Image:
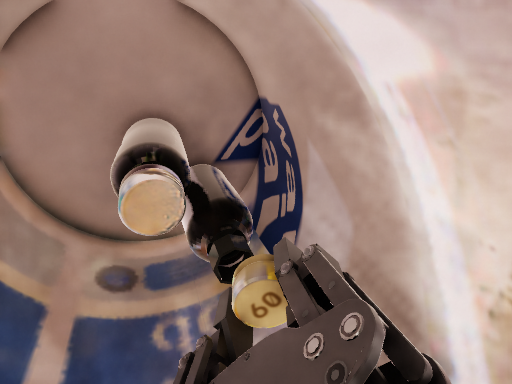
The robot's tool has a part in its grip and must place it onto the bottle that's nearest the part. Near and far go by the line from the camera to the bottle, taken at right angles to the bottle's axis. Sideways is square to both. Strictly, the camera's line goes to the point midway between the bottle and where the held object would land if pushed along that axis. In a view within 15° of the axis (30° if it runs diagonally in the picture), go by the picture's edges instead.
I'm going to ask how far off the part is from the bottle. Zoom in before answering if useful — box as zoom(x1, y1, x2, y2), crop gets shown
zoom(200, 170, 350, 320)
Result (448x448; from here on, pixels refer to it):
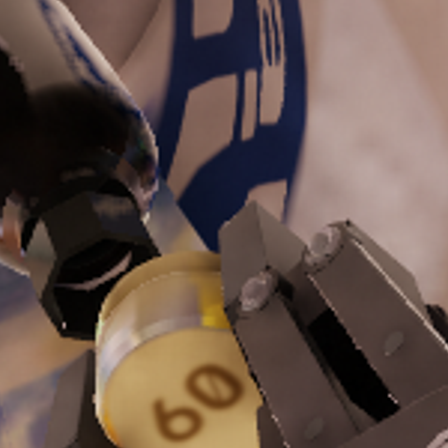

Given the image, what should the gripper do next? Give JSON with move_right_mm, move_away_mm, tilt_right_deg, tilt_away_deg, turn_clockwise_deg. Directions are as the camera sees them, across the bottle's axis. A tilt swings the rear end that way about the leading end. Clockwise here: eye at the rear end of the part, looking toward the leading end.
{"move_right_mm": -9.3, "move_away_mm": 3.1, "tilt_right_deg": 16, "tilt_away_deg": 8, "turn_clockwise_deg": 0}

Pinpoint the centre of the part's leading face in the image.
[191, 326]

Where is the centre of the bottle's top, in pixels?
[106, 288]

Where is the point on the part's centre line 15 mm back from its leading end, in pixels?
[196, 395]

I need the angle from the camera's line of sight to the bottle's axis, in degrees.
38.2°

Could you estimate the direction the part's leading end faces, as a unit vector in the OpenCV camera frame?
[-0.01, -0.38, 0.93]

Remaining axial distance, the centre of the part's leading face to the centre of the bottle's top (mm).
21.2 mm

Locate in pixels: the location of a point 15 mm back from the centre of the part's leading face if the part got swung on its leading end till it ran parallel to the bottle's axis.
[229, 393]

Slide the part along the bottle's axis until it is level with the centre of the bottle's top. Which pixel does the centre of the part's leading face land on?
[149, 249]

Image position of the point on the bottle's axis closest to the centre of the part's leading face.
[143, 370]

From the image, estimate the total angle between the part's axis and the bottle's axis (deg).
17.6°
